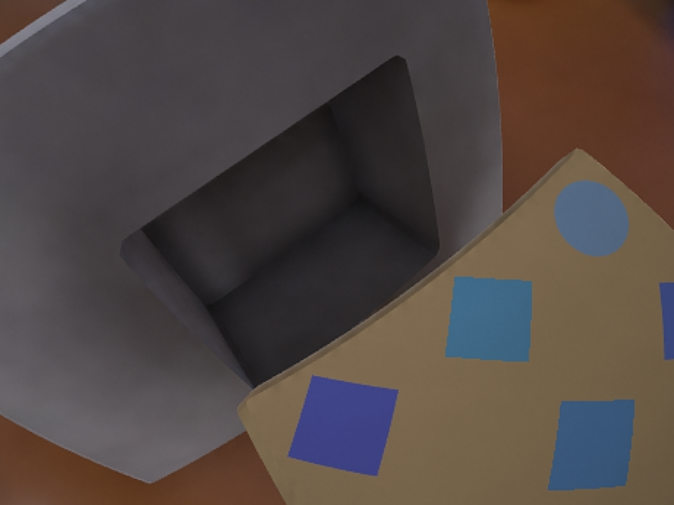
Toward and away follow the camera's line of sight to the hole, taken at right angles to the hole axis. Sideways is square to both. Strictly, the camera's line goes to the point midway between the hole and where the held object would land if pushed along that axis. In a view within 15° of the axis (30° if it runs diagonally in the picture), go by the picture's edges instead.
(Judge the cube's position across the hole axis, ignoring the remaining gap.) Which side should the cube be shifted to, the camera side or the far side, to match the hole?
The camera side, 6.4 mm.
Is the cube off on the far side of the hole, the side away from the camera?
Yes
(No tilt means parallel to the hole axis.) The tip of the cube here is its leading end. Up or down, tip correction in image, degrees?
Down 9°
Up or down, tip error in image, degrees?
Up 9°
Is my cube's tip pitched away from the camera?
No.
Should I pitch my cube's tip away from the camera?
Yes.
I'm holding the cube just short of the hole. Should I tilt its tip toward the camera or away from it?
Away from the camera.
